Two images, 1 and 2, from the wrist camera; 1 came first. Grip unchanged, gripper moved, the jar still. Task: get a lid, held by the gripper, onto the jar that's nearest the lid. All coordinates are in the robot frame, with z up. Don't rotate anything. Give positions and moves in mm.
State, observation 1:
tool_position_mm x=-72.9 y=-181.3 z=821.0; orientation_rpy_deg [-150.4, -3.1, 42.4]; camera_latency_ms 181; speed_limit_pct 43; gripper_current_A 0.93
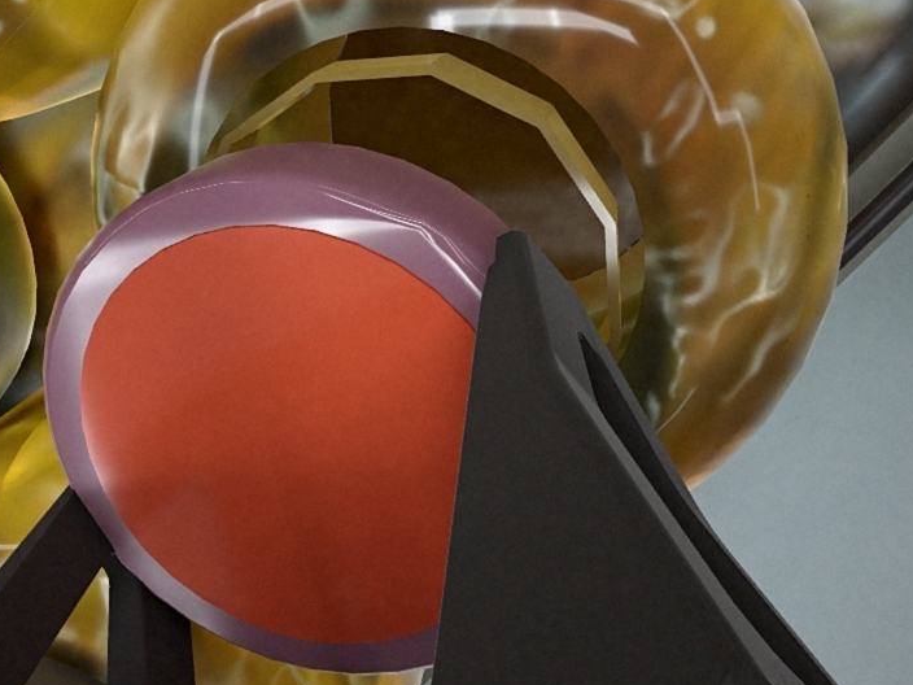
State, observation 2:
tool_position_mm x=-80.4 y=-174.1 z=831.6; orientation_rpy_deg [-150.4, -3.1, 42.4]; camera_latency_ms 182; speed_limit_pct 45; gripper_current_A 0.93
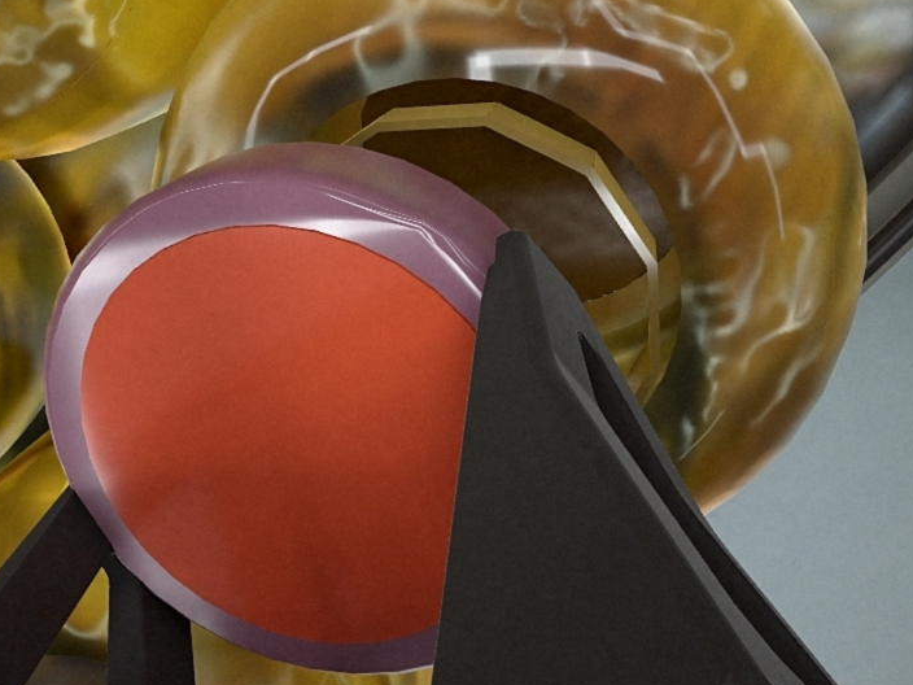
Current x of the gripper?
-80.4
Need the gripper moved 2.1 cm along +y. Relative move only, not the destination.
x=0.0 y=21.0 z=0.0
